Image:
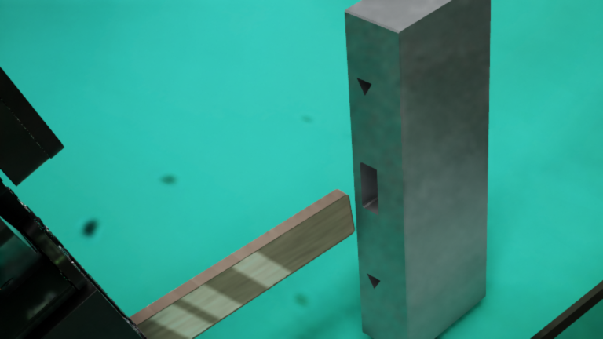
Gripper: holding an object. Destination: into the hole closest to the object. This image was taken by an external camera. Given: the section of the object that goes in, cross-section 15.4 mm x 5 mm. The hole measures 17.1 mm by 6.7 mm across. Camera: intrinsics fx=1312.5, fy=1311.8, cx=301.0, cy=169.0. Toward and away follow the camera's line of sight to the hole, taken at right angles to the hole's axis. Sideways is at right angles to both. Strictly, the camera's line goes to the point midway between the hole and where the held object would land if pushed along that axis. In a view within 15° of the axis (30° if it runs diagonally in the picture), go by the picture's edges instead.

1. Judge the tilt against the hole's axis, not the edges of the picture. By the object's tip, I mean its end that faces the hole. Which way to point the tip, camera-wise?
Away from the camera.
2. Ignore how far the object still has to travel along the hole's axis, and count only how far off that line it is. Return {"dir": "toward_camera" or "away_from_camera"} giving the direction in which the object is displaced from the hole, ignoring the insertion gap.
{"dir": "away_from_camera"}
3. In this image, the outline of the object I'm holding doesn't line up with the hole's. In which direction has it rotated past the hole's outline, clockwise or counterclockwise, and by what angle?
Counterclockwise, 4°.
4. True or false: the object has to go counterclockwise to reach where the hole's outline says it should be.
False.
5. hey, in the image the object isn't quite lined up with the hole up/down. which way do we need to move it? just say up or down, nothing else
up
